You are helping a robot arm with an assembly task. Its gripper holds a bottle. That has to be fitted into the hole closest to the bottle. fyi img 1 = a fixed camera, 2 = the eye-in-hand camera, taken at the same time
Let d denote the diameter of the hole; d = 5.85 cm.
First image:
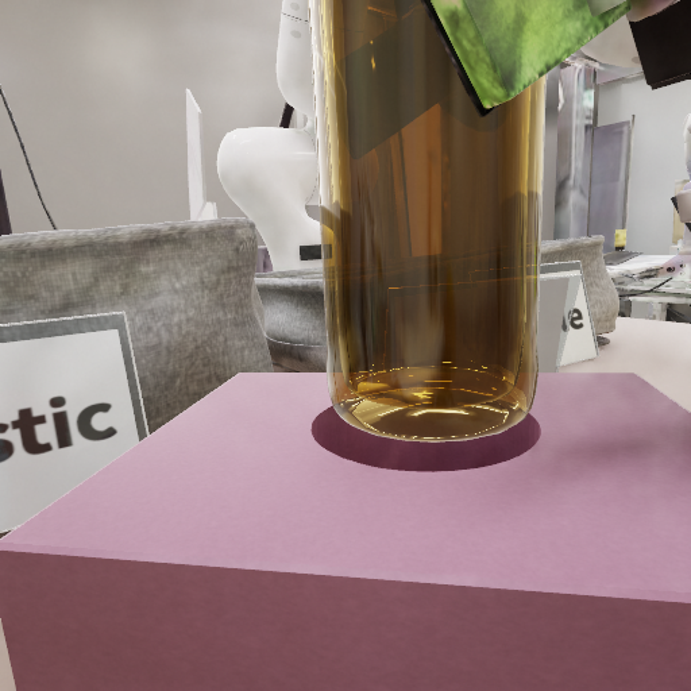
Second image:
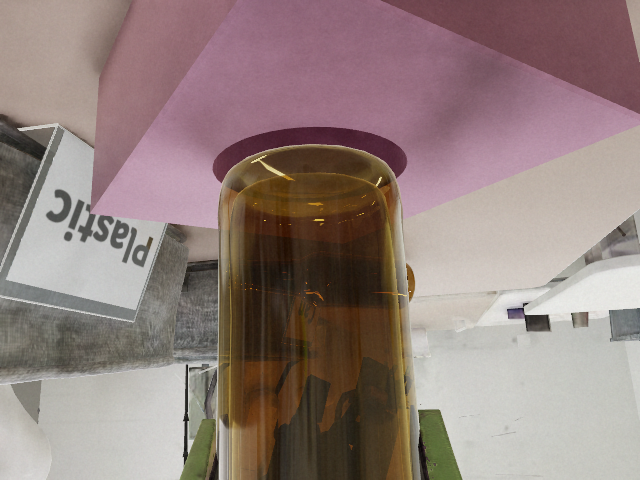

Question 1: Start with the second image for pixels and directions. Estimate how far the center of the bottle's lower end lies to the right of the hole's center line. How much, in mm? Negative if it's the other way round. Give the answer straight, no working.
-0.5
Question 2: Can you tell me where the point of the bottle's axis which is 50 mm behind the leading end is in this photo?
(315, 345)
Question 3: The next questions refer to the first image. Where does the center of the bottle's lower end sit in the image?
(429, 410)
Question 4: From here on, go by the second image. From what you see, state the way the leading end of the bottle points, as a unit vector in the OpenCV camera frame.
[-0.04, -0.96, 0.26]
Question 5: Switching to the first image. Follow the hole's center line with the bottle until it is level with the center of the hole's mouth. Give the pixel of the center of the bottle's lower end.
(429, 419)
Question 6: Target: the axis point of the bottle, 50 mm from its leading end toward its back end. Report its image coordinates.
(427, 216)
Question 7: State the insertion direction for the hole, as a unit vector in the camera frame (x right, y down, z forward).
[0.05, 0.98, 0.21]
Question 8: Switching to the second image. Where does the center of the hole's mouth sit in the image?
(310, 171)
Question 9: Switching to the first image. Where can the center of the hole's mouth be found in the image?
(422, 421)
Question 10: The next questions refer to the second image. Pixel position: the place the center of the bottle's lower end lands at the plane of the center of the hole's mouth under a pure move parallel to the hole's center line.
(308, 168)
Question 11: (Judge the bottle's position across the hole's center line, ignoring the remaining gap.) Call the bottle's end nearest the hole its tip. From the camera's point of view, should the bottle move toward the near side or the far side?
Toward the far side.
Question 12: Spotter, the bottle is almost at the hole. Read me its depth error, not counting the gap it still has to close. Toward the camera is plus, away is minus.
+2.5 mm
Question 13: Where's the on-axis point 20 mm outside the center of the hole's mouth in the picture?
(313, 234)
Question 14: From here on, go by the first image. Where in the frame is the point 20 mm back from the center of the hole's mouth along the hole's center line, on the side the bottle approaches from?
(420, 347)
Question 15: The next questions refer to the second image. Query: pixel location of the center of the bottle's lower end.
(308, 175)
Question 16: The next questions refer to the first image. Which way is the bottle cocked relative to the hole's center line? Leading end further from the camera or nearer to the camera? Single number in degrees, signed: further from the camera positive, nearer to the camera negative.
0
